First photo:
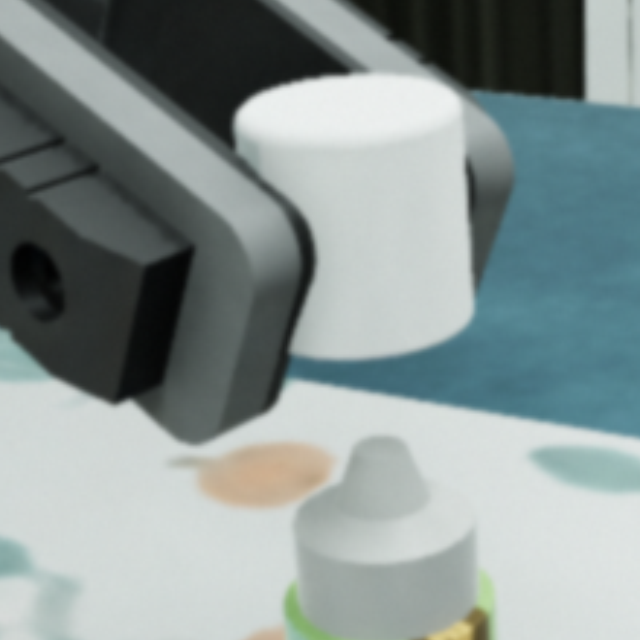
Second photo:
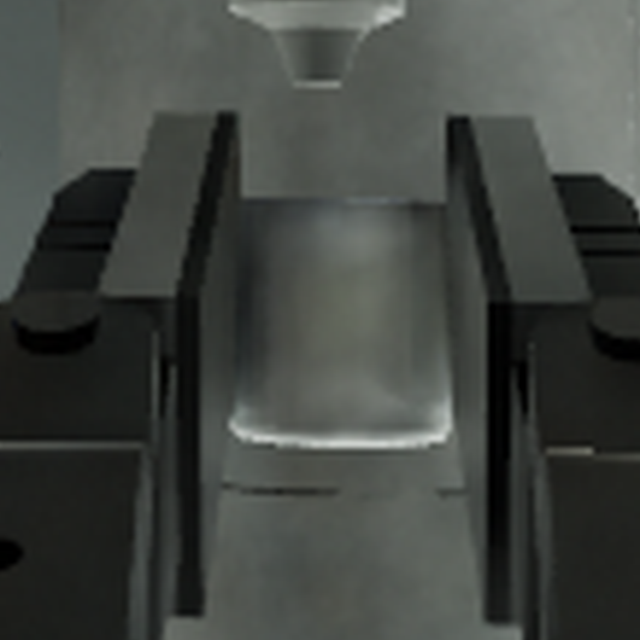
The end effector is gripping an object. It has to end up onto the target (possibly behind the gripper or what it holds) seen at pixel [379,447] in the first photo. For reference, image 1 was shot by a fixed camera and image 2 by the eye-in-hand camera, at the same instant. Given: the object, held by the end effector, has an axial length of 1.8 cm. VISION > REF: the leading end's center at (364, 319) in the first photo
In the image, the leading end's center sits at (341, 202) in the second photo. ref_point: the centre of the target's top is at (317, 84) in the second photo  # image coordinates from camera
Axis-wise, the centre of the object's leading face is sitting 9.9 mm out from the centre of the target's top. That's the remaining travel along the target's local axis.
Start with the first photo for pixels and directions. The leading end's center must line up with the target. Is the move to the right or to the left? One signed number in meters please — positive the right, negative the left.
0.001
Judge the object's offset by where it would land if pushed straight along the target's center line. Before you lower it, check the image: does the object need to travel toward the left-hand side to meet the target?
No
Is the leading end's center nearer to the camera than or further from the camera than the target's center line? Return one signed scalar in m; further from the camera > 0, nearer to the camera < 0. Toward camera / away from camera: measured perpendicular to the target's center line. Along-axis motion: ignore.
0.004
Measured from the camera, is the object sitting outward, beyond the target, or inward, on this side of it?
Outward
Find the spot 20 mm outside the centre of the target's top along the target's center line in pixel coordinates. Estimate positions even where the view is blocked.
(365, 215)
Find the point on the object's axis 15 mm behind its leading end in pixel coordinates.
(350, 141)
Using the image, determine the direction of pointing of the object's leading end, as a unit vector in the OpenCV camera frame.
[0.06, 0.93, 0.35]
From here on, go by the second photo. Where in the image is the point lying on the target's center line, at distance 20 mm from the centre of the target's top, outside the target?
(315, 327)
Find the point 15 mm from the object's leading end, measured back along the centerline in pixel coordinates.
(340, 393)
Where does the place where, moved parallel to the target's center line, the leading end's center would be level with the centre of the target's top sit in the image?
(341, 82)
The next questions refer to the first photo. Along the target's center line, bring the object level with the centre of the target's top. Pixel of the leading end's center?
(370, 428)
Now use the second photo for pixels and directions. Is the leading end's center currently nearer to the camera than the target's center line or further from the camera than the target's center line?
Nearer
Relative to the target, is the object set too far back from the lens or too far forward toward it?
Too far forward toward the lens, 3 mm.
